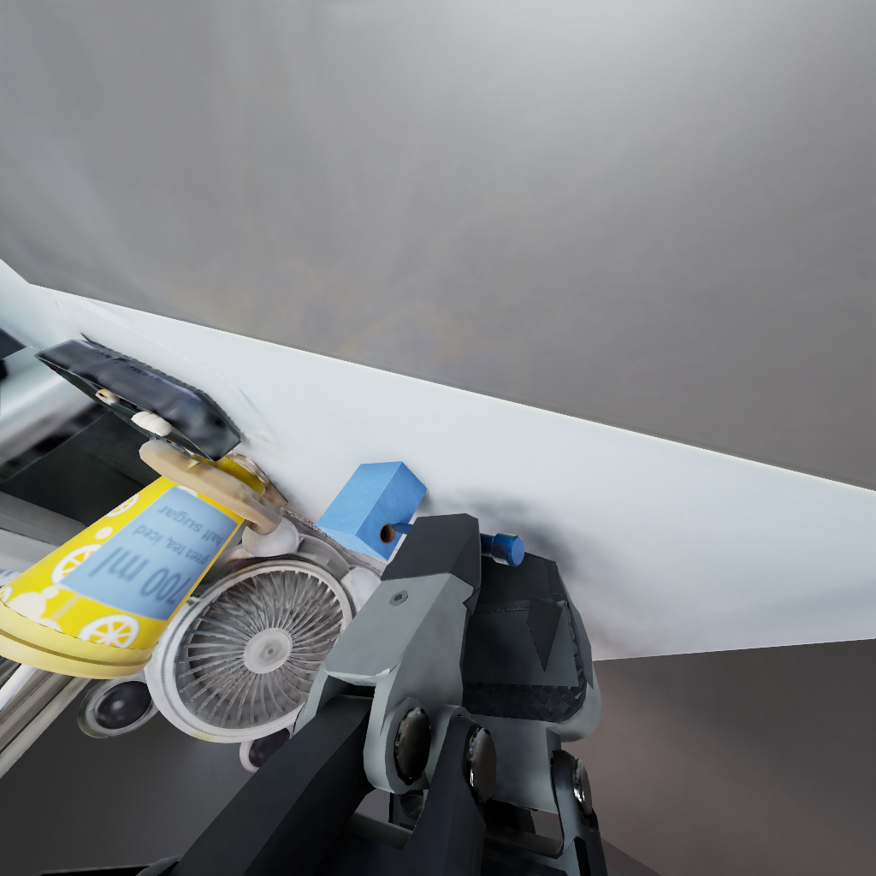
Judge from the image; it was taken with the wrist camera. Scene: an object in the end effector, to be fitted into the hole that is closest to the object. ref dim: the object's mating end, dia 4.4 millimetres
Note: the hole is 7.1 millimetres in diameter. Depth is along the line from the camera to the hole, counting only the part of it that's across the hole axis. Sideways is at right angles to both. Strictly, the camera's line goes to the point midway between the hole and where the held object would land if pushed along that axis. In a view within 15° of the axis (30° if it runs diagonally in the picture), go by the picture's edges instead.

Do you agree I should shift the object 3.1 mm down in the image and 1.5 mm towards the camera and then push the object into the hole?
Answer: Yes. It's already straight, so go ahead.
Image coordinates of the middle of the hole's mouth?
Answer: x=387, y=533
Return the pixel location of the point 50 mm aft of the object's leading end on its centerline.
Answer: x=499, y=547
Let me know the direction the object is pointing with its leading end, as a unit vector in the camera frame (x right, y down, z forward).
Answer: [-0.72, 0.08, 0.69]
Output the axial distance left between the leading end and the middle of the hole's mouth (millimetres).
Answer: 0.4 mm
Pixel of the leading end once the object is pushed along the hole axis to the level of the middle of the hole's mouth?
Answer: x=392, y=526
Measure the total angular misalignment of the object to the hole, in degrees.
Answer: 1°
